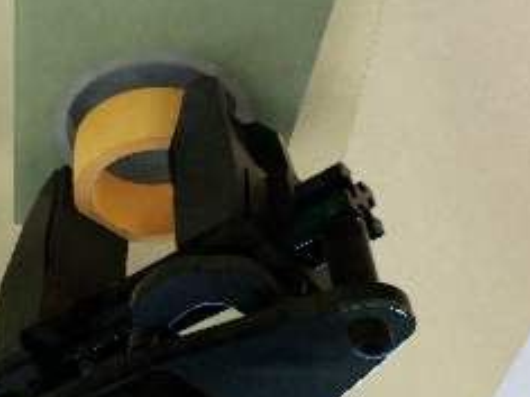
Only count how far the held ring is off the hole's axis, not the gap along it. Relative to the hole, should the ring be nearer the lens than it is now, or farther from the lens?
Nearer
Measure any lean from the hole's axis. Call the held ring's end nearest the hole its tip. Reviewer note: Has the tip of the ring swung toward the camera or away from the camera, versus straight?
The tip has swung 4° toward the camera.
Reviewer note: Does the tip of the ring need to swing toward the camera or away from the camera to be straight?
The tip needs to swing 4° away from the camera.
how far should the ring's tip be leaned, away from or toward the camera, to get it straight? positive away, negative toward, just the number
+4°
